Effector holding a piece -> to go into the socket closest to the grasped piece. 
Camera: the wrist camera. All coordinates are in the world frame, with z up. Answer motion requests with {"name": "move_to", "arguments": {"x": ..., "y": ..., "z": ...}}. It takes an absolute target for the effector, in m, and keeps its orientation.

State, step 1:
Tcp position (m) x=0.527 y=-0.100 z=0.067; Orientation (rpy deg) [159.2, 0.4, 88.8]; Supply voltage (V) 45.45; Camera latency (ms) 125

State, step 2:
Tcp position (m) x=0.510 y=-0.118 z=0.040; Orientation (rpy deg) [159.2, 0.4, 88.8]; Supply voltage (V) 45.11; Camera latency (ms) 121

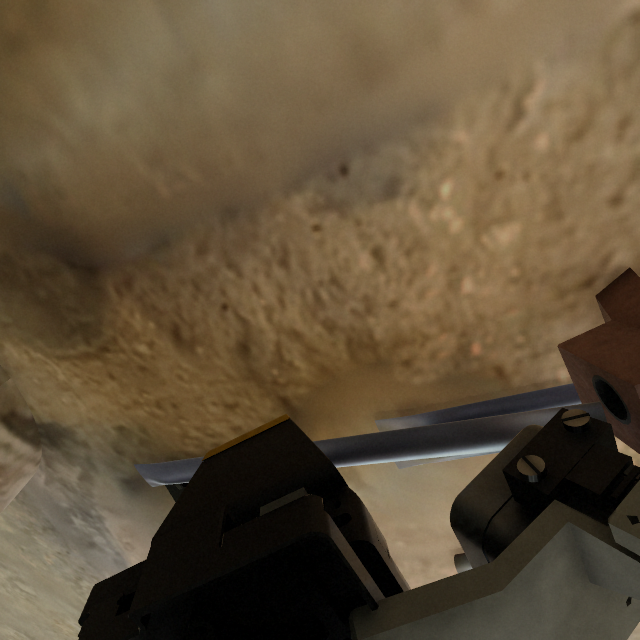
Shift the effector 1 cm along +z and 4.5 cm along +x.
{"name": "move_to", "arguments": {"x": 0.555, "y": -0.118, "z": 0.050}}
